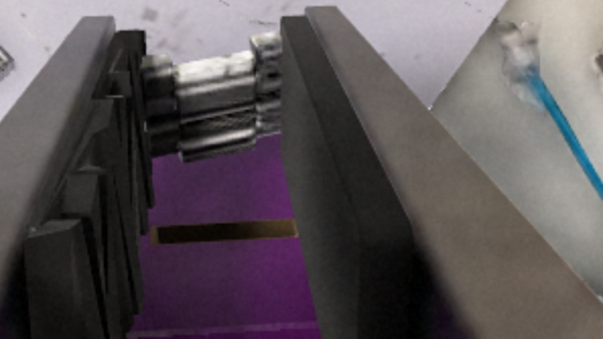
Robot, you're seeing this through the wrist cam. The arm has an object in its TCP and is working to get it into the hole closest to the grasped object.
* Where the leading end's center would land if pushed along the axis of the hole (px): [222, 232]
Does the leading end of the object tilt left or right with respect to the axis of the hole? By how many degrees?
1 degree left
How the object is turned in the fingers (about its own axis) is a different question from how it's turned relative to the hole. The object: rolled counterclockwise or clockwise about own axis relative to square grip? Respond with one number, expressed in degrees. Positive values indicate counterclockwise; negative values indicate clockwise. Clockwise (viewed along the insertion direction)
15
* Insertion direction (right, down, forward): [0.05, 0.91, 0.42]
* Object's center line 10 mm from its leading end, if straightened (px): [212, 80]
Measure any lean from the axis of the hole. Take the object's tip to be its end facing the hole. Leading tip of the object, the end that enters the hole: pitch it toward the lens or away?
Toward the lens
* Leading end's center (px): [217, 153]
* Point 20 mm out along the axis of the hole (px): [216, 95]
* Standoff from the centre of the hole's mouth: 12 mm
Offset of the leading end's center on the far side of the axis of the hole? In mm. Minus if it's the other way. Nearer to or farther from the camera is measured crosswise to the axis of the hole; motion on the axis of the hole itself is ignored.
0
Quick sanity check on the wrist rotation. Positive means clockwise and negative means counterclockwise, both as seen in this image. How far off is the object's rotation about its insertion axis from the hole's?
-16°
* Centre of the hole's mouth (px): [225, 231]
